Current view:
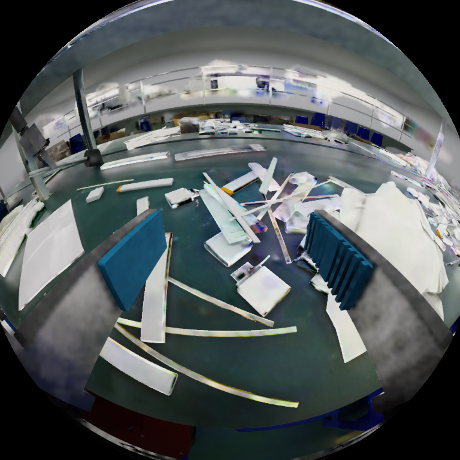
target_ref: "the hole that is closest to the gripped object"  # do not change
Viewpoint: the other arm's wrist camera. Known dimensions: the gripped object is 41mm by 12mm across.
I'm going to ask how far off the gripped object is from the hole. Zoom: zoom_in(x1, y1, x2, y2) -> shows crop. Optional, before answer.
zoom_in(20, 110, 120, 210)
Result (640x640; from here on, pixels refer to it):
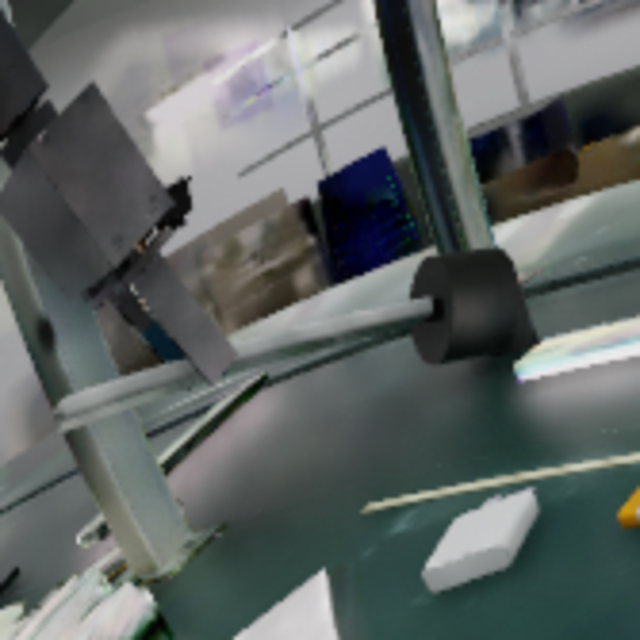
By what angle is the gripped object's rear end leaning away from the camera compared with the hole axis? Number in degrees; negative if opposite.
-3
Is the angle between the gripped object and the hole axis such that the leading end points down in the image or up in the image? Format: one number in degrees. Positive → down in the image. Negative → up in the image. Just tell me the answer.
-1
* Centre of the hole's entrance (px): (429, 311)
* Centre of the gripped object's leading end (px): (418, 312)
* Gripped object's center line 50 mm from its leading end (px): (352, 327)
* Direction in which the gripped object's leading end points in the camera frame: [0.26, -0.42, 0.87]
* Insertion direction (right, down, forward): [0.31, -0.39, 0.87]
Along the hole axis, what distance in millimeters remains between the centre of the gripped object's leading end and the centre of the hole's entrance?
Unclear from this far: roughly 0 to 53 mm. A closer look would help.
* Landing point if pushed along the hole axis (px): (428, 310)
